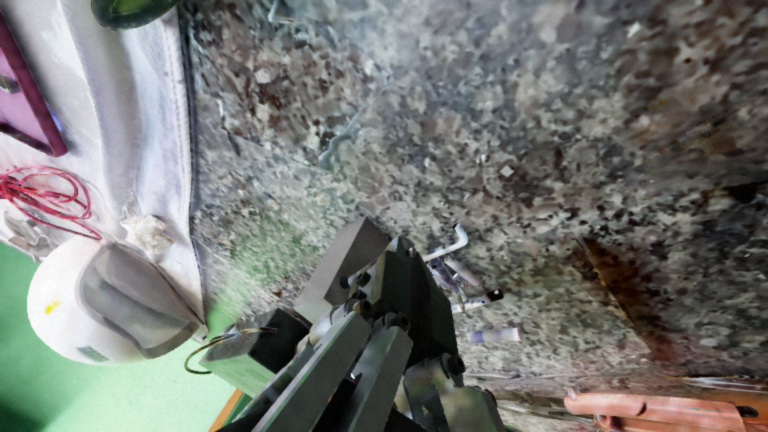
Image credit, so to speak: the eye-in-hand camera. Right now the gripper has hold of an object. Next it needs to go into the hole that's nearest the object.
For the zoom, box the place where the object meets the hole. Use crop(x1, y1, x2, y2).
crop(310, 240, 410, 340)
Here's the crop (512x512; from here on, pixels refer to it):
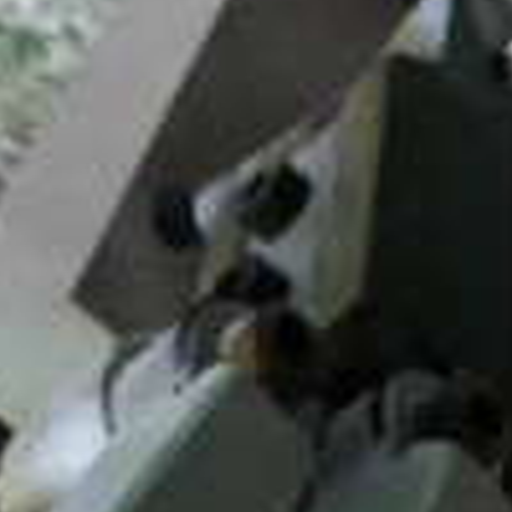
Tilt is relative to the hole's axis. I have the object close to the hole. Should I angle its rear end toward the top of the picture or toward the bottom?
Bottom
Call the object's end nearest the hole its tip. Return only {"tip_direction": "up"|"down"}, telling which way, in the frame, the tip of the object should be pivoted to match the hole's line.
{"tip_direction": "up"}
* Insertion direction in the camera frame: [-0.72, 0.36, 0.59]
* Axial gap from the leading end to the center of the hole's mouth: 8.1 mm
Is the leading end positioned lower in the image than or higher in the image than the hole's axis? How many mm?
Lower, 1.5 mm
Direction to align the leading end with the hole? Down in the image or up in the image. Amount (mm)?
Up, 1.5 mm
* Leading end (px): [216, 217]
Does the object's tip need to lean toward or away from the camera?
It needs to lean toward the camera.
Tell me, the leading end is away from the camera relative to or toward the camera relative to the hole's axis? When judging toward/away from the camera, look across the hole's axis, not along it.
Toward
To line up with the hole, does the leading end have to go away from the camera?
Yes
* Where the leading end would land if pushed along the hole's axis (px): [171, 232]
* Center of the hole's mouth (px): [178, 217]
